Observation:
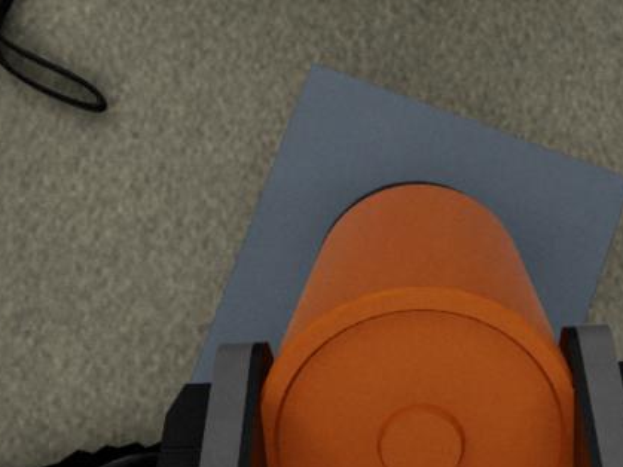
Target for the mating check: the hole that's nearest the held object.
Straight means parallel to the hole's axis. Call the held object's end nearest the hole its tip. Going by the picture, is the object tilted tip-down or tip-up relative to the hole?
tip-up
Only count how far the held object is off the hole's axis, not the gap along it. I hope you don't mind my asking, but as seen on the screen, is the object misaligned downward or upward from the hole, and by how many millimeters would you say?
Downward, 4.7 mm
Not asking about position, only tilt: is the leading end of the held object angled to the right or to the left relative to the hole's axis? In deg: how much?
0 degrees
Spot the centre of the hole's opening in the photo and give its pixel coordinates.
(416, 279)
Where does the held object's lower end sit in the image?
(419, 287)
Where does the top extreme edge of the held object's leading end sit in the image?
(420, 183)
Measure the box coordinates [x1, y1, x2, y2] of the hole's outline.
[314, 181, 515, 380]
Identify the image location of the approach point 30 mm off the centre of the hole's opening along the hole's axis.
(417, 263)
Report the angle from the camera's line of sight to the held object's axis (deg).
17 degrees
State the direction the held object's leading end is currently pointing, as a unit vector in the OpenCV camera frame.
[-0.07, -0.31, 0.95]
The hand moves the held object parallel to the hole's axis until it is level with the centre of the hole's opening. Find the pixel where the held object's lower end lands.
(418, 297)
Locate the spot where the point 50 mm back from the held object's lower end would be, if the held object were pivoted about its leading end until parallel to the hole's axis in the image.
(422, 254)
